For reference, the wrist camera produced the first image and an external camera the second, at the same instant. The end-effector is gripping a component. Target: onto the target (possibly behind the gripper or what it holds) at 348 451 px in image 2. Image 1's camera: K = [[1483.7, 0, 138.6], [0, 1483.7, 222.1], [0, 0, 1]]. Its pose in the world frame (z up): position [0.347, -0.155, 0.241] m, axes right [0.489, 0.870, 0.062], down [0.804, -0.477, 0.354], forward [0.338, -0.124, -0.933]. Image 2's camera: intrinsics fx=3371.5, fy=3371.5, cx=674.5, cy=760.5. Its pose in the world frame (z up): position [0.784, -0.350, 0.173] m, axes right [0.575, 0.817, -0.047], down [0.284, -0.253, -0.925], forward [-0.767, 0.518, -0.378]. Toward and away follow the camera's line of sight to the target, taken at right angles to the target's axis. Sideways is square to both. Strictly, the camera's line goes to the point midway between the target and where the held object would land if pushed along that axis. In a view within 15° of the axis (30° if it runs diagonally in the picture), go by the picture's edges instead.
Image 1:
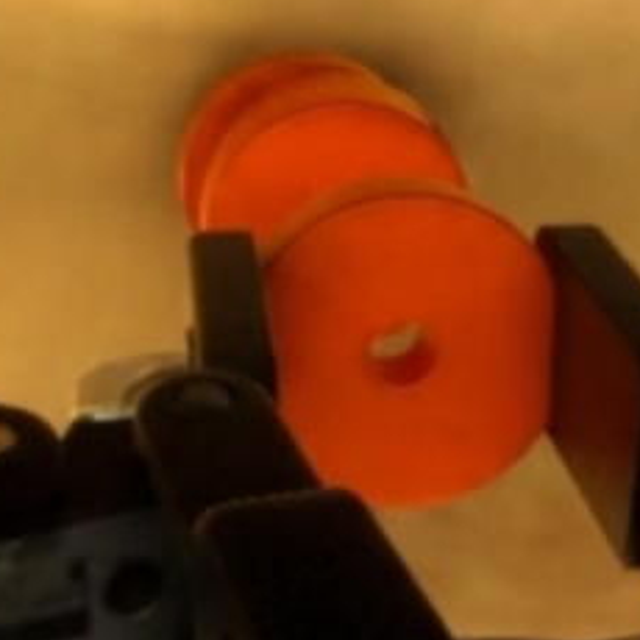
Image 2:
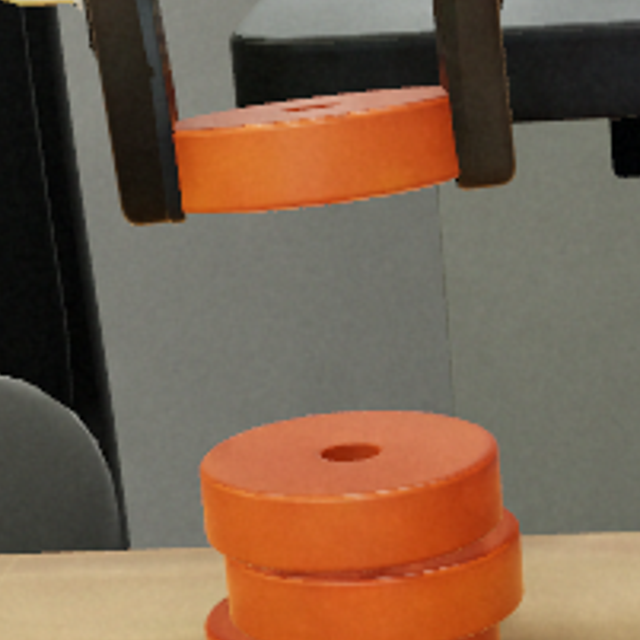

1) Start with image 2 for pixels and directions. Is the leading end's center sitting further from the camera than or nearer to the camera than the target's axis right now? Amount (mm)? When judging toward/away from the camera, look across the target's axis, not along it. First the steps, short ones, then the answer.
Image 2: leading end at (323, 192), target at (348, 451)
Image 1: leading end at (389, 328), target at (340, 231)
Let g be the gap along the axis, d the offset away from image 2's camera, and s the offset to the right in image 2
s ≈ -0.4 mm
In image 2 it looks 31.0 mm out along the axis: 0.96 g + 0.29 d = 31.0
In image 1 it looks 12.6 mm out along the axis: 0.41 g - 0.81 d + 0.42 s = 12.6
Solving: g = 32.1 mm, d = 0.5 mm
=> 0.5 mm further
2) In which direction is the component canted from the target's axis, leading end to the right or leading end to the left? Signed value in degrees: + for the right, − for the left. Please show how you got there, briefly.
Leading end at (323, 192)
10 mm back along its center line: (310, 108)
If it were straight, that would be at (315, 109)
The difference has a component of 4.9 px to the left
At about 8.43 px/mm, that's 4.9 / 8.43 = 0.6 mm
Its tail end leans asin(0.6 / 10) = 3° that way, so its leading end points to the right
=> 3
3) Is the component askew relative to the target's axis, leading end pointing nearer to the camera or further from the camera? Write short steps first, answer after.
Leading end at (323, 192)
10 mm back along its center line: (310, 108)
If it were straight, that would be at (315, 109)
The difference has a component of 2.0 px further from the camera
At about 1.62 px/mm, that's 2.0 / 1.62 = 1.2 mm
Its tail end leans asin(1.2 / 10) = 7° that way, so its leading end points nearer to the camera
=> nearer
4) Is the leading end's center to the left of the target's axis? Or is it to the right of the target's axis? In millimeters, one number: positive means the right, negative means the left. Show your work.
Leading end at (323, 192), target at (348, 451)
Gap along the axis ≈ 32.2 mm
Pushed straight on, it lands at (345, 450)
Its miss has a component of 3.2 px to the left
Scale that way ≈ 8.12 px/mm
Offset = 3.2 / 8.12 = 0.4 mm
=> -0.4
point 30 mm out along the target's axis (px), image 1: (388, 323)
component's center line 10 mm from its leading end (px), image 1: (404, 355)
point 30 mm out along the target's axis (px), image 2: (328, 211)
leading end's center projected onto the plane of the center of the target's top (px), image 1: (337, 229)
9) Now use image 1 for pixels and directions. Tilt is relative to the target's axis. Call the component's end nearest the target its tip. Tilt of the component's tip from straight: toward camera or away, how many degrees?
Away, 8°
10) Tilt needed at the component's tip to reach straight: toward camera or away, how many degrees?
Toward, 8°
